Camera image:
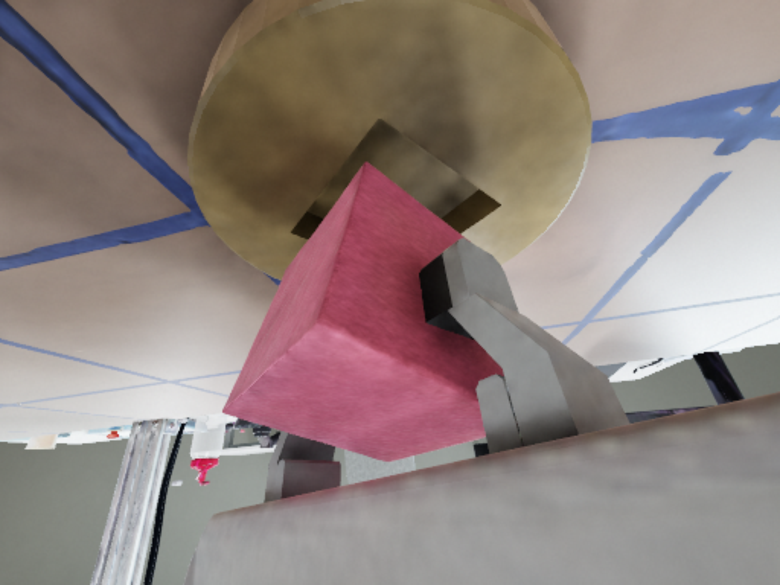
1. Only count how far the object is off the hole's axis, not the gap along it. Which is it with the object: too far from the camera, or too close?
Too far from the camera, 3 mm.

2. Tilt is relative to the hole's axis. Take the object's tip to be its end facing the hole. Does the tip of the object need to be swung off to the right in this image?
No.

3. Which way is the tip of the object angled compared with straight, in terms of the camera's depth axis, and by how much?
Away from the camera, 15°

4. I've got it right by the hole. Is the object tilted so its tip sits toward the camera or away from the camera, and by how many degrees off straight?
Tip away from the camera, 15°

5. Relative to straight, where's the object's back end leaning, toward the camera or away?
It's leaning toward the camera.

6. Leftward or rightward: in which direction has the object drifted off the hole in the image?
Leftward
